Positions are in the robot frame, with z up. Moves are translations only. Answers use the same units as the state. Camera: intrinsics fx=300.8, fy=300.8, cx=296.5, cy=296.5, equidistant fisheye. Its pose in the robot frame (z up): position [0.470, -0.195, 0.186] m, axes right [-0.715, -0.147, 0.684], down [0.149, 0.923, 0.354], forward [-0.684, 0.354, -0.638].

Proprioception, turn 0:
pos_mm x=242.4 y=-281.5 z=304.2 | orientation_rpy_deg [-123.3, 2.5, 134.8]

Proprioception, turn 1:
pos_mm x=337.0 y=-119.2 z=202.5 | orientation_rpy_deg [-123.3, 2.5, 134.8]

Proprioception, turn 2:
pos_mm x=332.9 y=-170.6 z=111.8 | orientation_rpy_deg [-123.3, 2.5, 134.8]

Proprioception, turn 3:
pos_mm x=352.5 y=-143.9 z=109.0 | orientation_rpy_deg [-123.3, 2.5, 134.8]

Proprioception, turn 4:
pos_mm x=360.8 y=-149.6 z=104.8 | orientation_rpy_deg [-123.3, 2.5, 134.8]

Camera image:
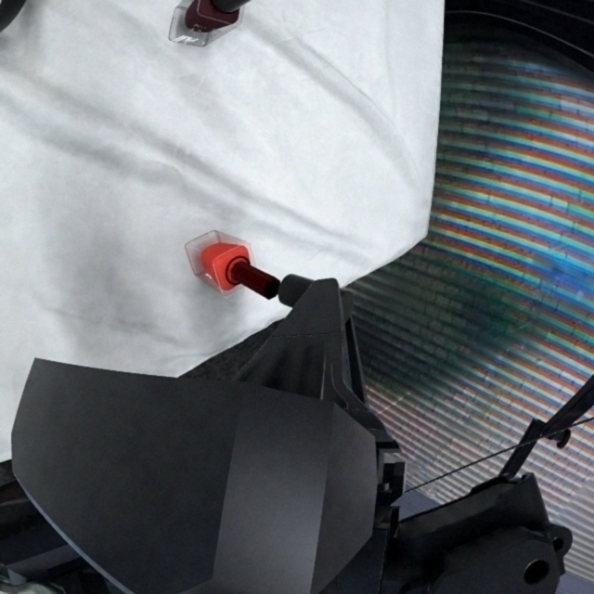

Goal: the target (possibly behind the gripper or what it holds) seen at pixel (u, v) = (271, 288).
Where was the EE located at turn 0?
x=242.4 y=-281.5 z=304.2
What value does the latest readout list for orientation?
[-123.3, 2.5, 134.8]
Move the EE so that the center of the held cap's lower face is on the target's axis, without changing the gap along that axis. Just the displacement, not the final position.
x=6.1 y=1.0 z=0.0
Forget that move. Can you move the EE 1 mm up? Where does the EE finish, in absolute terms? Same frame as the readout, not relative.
x=360.8 y=-149.6 z=105.8
